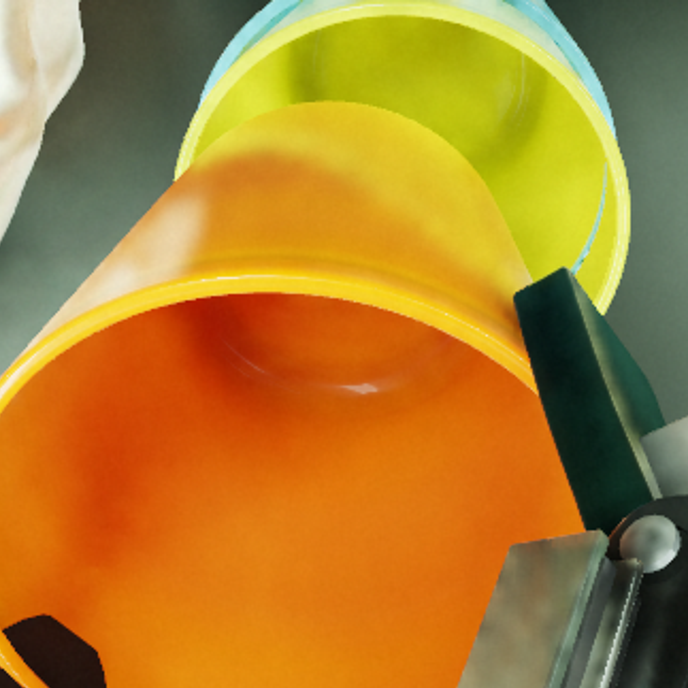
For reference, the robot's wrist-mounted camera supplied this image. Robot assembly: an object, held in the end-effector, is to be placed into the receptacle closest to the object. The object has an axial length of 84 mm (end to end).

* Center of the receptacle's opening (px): (398, 233)
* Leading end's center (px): (337, 257)
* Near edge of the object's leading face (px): (359, 108)
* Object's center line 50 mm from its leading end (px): (312, 420)
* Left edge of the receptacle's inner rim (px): (183, 197)
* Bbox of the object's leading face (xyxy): [183, 106, 493, 389]
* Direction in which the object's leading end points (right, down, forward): [0.04, -0.55, 0.84]
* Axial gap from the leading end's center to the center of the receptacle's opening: 5.7 mm
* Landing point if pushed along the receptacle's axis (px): (340, 242)
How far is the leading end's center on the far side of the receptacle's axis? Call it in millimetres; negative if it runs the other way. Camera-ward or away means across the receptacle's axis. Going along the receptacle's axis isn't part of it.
+3.4
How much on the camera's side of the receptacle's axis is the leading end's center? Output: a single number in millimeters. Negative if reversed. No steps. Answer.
-3.4
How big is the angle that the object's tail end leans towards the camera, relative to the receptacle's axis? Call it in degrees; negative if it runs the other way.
+0.6
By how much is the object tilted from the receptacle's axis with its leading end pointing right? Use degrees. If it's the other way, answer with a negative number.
-1.4
